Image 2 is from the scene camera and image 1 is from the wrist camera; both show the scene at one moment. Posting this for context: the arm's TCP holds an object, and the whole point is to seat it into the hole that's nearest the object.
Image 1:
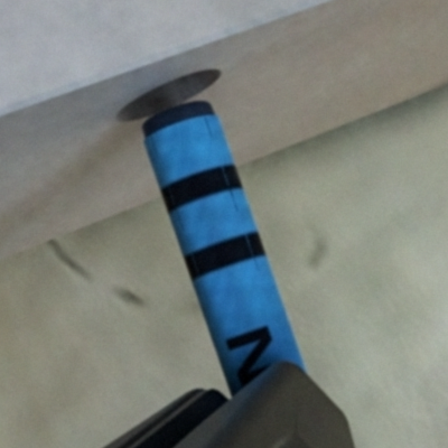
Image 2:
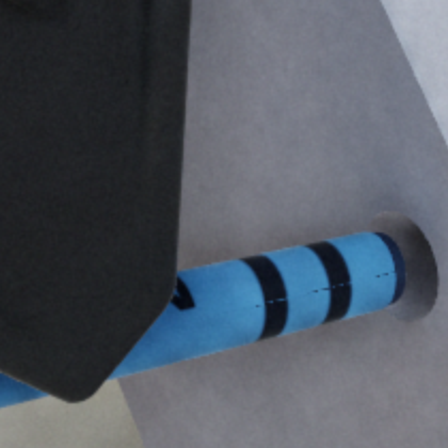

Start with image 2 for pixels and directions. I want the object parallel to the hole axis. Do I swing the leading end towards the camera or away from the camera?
Away

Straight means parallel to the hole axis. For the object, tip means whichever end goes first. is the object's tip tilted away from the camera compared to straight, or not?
no
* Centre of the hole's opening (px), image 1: (168, 95)
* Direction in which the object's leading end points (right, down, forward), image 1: [-0.33, -0.94, 0.01]
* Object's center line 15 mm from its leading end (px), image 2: (254, 298)
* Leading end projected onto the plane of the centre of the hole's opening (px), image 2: (400, 262)
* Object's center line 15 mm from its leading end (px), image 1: (224, 254)
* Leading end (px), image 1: (175, 112)
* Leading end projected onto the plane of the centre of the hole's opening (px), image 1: (167, 95)
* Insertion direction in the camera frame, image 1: [-0.41, -0.91, 0.00]

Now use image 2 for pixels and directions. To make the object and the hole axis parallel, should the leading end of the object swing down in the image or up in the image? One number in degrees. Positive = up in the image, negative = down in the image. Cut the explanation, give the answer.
4.6

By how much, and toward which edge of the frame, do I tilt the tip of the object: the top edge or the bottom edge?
4.6° toward the top edge
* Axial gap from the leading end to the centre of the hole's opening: 1.9 mm
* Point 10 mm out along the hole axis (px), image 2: (320, 293)
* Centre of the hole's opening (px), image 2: (399, 266)
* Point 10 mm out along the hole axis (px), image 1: (209, 187)
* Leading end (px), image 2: (386, 267)
